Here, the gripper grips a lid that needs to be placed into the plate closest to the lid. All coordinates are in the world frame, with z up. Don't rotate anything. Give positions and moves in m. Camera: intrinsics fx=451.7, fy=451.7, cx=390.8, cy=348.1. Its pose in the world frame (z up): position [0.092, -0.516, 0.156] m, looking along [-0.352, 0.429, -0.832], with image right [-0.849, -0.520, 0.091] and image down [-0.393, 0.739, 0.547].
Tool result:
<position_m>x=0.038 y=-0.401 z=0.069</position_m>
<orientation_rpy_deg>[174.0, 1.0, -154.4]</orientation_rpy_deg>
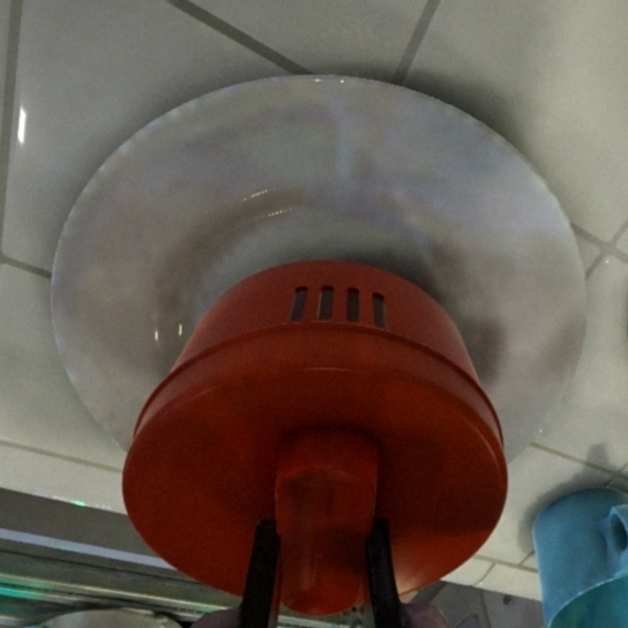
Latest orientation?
[174.0, 1.0, -154.4]
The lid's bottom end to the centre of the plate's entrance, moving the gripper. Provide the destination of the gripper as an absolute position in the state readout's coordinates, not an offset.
x=0.044 y=-0.409 z=0.067
